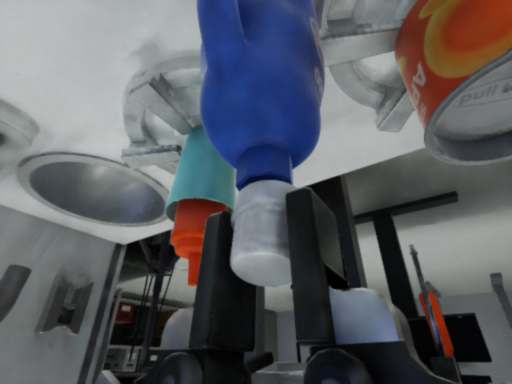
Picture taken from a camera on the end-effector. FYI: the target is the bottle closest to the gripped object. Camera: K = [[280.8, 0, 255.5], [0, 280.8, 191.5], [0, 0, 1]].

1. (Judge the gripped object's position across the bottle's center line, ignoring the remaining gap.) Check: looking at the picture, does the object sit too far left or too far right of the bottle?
Too far right

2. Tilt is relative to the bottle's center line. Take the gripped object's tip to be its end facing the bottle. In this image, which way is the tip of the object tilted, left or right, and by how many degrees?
Right, 7 degrees

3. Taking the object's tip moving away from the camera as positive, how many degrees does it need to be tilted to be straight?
-16°

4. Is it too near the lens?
No

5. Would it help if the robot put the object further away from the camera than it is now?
No
